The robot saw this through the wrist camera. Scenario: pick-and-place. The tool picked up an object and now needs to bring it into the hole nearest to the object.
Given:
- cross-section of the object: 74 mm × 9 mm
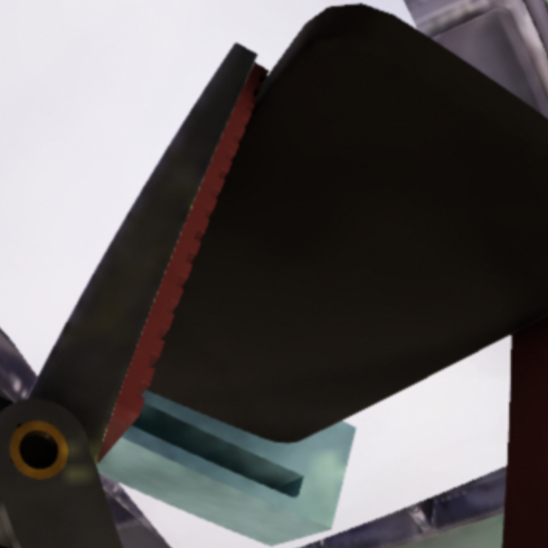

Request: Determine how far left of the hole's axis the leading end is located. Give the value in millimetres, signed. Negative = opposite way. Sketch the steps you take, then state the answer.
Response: Leading end at x=192, y=398, hole at x=210, y=447
Gap along the axis ≈ 18.2 mm
Pushed straight in, it lands at x=175, y=413
Its miss has a component of 37.6 px left
Scale that way ≈ 2.71 px/mm
Offset = 37.6 / 2.71 = 13.9 mm
Answer: 13.9

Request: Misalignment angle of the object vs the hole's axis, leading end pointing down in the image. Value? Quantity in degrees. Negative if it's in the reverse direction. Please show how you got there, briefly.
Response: Leading end at x=192, y=398
50 mm back along its center line: x=253, y=347
If it were straight, that would be at x=253, y=343
The difference has a component of 4.4 px down in the image
At about 3.38 px/mm, that's 4.4 / 3.38 = 1.3 mm
Its rear end leans asin(1.3 / 50) = 1° that way, so its leading end points up in the image
Answer: -1

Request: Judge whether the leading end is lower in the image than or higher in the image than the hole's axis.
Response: higher

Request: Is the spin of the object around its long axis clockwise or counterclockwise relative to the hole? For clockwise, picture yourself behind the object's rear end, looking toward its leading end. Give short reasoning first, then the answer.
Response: Across its leading end, its midline runs from x=102, y=359 to x=277, y=433
Matched to the hole, that would run from x=104, y=354 to x=276, y=437
So it's rolled about 3° counterclockwise
Answer: counterclockwise
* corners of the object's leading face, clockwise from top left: x=107, y=347, x=280, y=421, x=274, y=444, x=98, y=371
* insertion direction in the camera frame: [-0.50, 0.40, 0.76]
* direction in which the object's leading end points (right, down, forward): [-0.50, 0.38, 0.78]
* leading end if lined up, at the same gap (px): x=229, y=435
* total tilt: 1°
